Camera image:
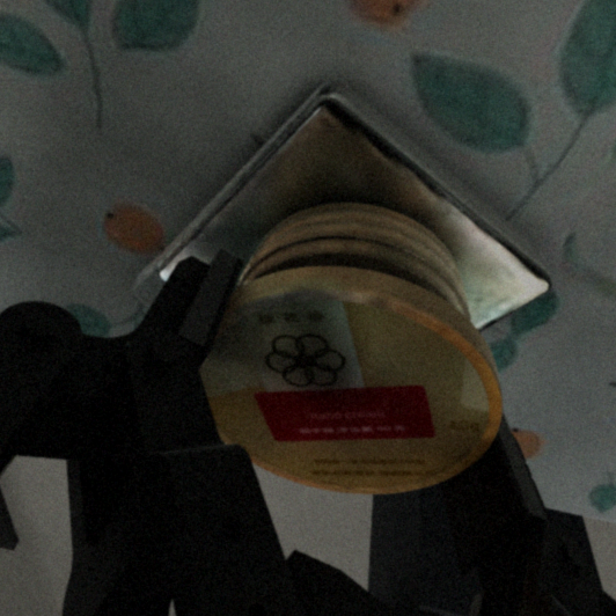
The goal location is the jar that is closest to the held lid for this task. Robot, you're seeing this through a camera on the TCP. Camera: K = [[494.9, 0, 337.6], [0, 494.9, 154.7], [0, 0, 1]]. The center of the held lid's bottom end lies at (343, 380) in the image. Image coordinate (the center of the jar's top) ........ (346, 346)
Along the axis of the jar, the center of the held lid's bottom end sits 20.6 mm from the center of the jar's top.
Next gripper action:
Move the held lid 12.5 mm further from the camera. Then guide it straight on.
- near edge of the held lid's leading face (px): (358, 267)
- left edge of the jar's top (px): (229, 328)
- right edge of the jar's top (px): (468, 365)
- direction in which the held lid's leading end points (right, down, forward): [0.12, -0.47, 0.87]
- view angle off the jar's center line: 50 degrees
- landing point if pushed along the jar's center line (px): (351, 317)
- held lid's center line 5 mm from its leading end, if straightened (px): (341, 398)
